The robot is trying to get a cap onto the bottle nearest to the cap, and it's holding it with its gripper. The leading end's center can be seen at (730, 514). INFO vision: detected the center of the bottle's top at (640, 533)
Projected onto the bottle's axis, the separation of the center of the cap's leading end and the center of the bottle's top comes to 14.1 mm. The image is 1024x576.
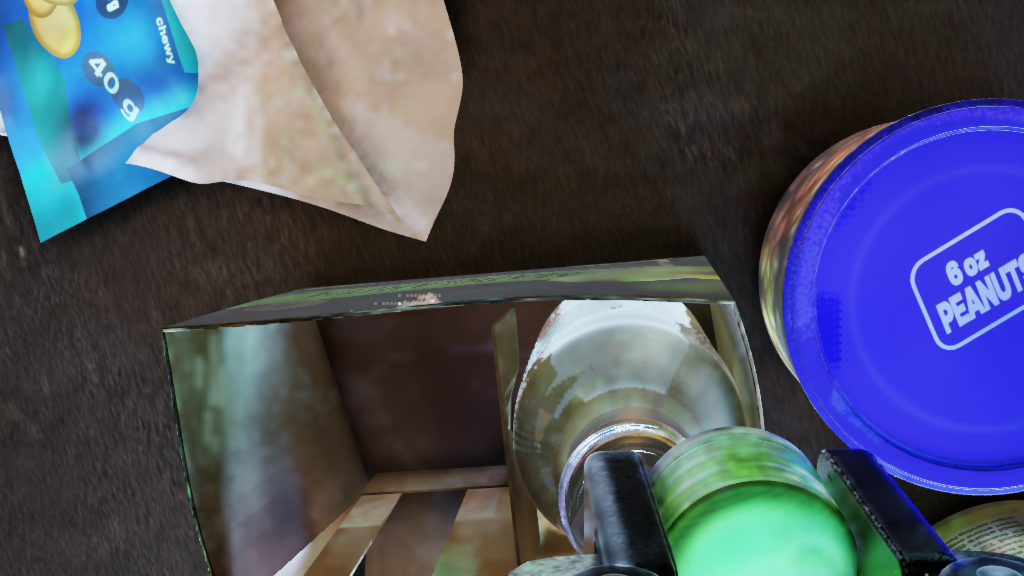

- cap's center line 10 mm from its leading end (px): (744, 548)
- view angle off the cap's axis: 27 degrees
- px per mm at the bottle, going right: 6.8
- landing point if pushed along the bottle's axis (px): (719, 487)
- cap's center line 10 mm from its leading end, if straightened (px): (738, 536)

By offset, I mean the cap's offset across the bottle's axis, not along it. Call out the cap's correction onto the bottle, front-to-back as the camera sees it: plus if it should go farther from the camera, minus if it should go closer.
+4.2 mm

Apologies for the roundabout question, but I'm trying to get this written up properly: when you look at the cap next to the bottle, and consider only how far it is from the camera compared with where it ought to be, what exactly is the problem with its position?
It's too close to the camera

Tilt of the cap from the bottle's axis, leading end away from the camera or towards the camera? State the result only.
towards

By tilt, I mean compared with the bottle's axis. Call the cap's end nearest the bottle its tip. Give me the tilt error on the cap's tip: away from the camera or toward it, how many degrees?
Toward the camera, 10°
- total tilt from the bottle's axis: 10 degrees
